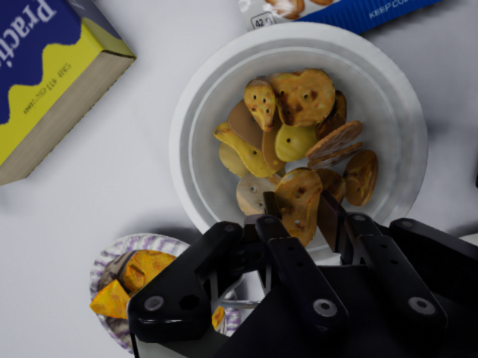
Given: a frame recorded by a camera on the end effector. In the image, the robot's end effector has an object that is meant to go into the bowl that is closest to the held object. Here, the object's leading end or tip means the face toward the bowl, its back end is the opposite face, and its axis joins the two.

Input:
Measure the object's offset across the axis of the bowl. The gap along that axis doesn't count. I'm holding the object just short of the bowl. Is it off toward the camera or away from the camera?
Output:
It's off away from the camera.
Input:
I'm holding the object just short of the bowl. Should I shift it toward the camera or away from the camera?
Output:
I should shift it toward the camera.
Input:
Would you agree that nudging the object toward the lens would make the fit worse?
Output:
No
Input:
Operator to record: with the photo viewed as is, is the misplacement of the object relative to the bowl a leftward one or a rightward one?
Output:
Rightward
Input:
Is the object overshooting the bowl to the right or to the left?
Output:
right
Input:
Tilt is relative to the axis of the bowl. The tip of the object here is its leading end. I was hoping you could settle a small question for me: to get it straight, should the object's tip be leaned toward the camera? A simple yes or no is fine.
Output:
No
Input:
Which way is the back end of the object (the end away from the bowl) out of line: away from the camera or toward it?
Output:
Away from the camera
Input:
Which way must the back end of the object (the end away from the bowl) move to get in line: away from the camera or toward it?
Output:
Toward it
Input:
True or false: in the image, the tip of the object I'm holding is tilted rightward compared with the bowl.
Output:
False
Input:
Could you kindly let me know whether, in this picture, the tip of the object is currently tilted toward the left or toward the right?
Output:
The tip is tilted toward the left.
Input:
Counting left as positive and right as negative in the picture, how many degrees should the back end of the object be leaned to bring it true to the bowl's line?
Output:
6.5°
